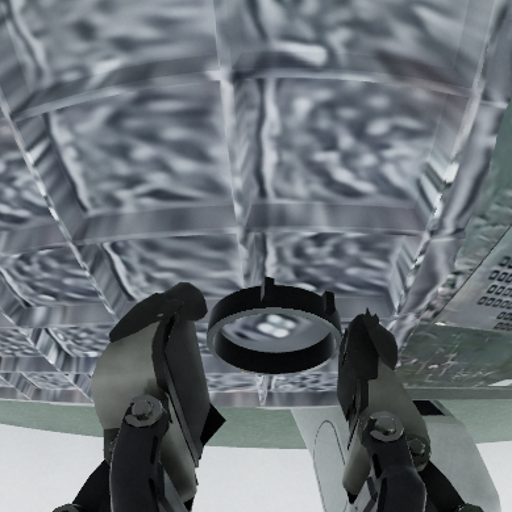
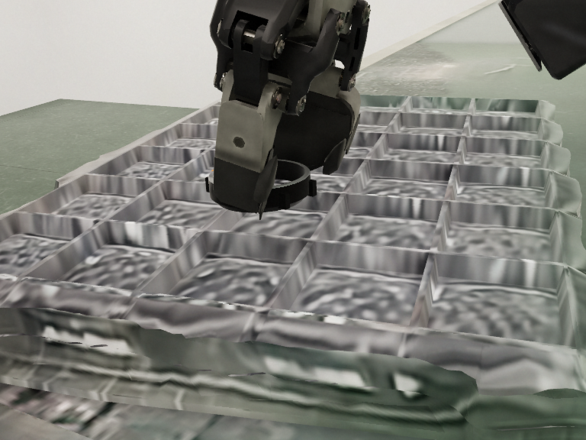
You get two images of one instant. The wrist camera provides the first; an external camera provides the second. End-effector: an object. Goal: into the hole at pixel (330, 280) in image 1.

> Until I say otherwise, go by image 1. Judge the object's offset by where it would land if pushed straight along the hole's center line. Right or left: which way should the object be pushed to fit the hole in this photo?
It should be pushed to the right.

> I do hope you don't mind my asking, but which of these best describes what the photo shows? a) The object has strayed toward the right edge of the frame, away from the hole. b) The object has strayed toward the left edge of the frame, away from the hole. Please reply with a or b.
b

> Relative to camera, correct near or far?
Far

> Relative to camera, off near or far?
Near

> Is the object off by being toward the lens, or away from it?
Toward the lens, 9.8 mm.
